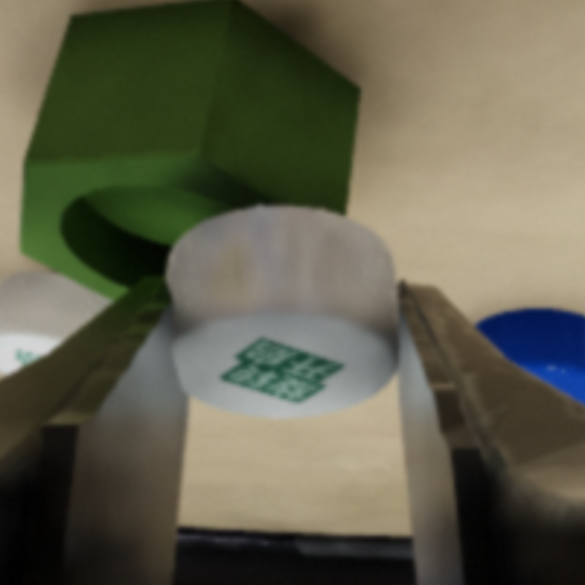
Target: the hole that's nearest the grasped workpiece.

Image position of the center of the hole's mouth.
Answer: (170, 248)
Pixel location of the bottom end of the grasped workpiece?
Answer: (281, 269)
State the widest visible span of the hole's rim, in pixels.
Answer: 226
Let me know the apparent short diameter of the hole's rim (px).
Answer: 109
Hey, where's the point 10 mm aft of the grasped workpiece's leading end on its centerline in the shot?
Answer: (281, 335)
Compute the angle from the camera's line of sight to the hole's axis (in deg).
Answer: 61
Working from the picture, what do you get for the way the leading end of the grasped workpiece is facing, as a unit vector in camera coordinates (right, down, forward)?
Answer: [-0.03, -0.77, 0.64]
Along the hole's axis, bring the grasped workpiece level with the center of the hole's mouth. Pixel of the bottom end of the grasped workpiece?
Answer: (284, 246)
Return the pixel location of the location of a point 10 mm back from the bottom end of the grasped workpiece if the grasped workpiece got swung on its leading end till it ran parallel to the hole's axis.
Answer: (271, 337)
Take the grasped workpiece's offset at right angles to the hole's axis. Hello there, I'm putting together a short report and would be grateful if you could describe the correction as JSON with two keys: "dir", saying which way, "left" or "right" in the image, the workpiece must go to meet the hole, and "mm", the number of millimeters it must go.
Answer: {"dir": "left", "mm": 15.4}
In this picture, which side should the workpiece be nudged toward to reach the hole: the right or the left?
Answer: It should be nudged toward the left.
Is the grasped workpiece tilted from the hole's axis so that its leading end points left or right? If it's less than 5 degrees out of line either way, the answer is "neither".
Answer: Left
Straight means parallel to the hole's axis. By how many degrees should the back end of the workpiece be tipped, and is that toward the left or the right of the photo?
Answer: 7°, toward the left.
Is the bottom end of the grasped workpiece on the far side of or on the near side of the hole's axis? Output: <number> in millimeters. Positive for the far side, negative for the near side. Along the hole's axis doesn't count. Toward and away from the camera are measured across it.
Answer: -6.3
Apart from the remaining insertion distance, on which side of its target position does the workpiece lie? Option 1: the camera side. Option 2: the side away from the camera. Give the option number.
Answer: 1
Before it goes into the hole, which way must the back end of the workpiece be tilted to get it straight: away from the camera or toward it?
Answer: The back end must be tilted 5° away from the camera.
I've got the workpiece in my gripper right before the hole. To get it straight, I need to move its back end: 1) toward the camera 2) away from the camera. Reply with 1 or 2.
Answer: 2
